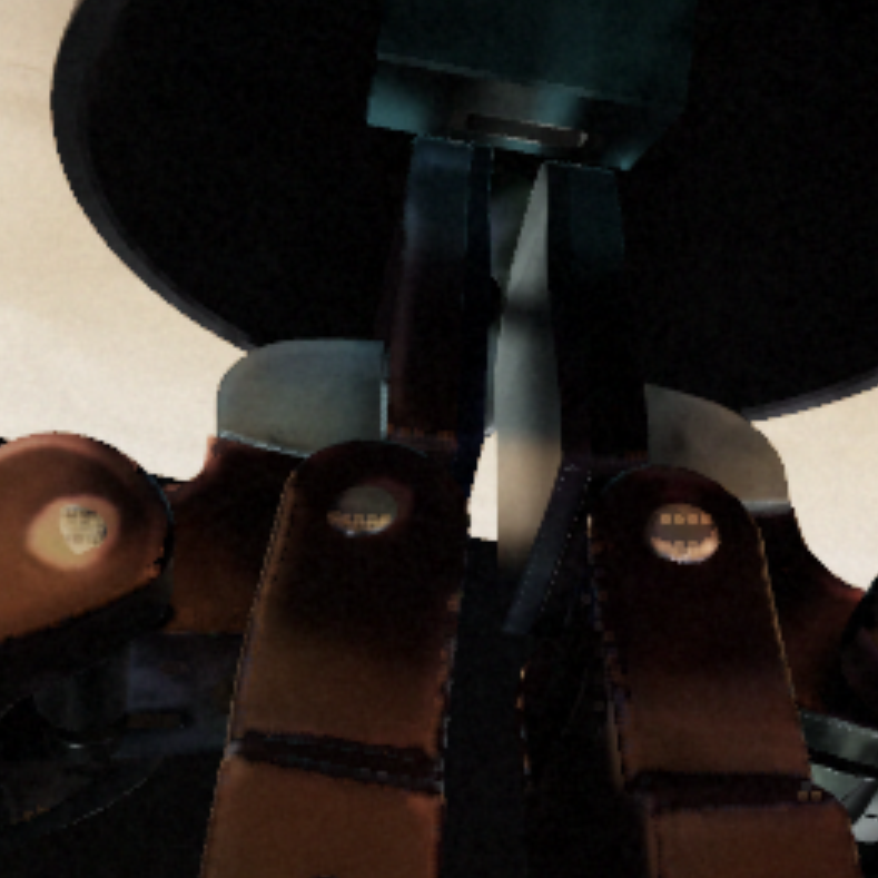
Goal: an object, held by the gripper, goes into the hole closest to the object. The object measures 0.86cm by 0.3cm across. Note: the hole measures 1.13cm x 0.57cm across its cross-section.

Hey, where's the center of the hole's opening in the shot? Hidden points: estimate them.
(525, 131)

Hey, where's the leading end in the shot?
(498, 165)

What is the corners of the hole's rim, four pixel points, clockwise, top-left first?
(469, 112), (589, 134), (578, 148), (462, 128)

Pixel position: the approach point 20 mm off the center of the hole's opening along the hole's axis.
(494, 341)

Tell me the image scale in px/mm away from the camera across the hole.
2.9

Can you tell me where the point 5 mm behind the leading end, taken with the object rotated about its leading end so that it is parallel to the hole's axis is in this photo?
(491, 214)

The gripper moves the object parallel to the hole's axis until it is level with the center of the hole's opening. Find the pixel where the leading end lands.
(500, 151)

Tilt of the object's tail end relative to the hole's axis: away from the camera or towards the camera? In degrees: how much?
Towards, 1°

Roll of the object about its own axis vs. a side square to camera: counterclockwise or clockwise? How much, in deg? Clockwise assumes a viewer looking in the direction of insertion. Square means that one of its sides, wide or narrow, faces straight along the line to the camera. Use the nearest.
Counterclockwise, 6°

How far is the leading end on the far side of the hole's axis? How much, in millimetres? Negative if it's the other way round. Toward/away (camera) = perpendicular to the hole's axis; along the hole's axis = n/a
9

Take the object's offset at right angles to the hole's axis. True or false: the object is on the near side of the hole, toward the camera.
False

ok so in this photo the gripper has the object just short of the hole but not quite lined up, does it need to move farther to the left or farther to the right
farther to the right

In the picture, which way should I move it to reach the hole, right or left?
right

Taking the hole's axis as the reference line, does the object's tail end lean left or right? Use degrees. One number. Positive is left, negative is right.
-1
